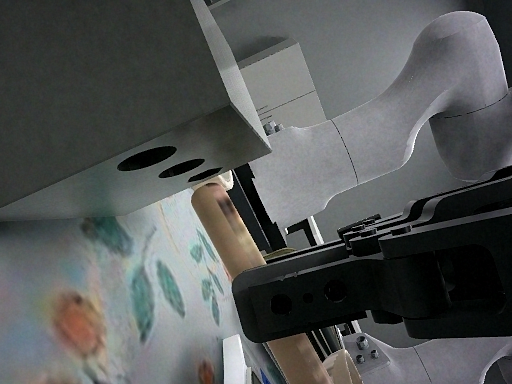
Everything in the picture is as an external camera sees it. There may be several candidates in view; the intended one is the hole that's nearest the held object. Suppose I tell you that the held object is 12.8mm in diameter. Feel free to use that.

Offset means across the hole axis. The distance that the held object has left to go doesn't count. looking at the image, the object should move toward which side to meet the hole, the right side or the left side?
the left side

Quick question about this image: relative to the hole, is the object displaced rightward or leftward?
It's displaced rightward.

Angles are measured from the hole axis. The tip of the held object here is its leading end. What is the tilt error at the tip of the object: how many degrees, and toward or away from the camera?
2.4° away from the camera

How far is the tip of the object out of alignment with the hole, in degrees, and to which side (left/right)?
7.4 degrees, left
